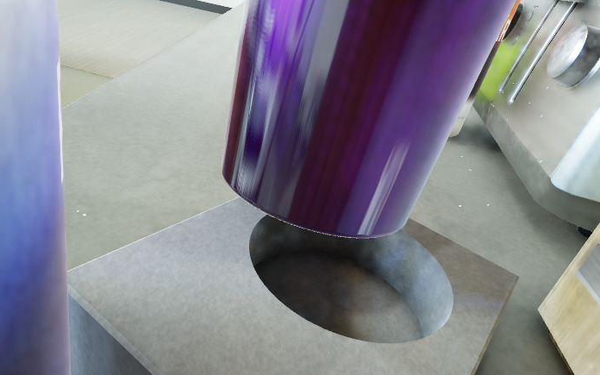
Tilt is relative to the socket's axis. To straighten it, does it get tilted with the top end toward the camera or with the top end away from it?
Top toward
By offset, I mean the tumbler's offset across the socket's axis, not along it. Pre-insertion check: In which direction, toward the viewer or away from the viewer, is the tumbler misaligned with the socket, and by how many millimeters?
Away from the viewer, 11.1 mm
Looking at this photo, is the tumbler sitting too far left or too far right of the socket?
It's sitting too far left.
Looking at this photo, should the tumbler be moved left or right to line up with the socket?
It should be moved right.
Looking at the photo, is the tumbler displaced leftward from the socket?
Yes
